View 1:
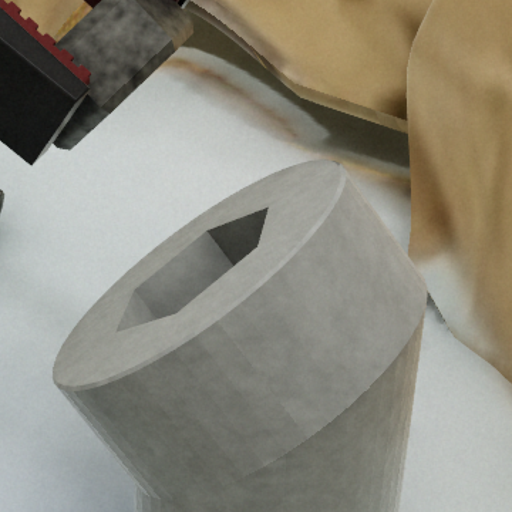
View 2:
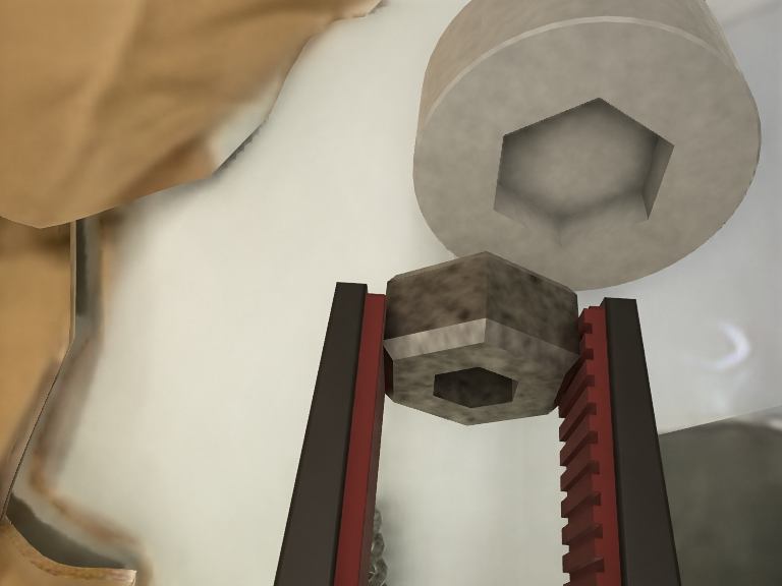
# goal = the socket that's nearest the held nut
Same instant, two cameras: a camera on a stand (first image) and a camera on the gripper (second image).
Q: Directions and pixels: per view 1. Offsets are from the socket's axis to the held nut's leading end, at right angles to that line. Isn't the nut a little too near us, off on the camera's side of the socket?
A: No

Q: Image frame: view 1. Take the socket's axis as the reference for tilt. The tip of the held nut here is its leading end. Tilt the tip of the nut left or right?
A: Left

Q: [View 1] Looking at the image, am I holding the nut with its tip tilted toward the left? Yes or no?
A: No

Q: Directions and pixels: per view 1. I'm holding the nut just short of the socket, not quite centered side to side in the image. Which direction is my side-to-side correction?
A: Leftward.

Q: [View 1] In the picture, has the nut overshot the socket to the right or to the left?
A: It has overshot to the right.

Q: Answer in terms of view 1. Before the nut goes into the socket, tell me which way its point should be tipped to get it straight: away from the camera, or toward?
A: Away

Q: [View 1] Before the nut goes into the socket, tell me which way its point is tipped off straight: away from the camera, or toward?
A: Toward

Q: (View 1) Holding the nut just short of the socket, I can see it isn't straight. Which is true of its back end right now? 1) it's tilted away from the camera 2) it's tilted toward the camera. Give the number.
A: 1
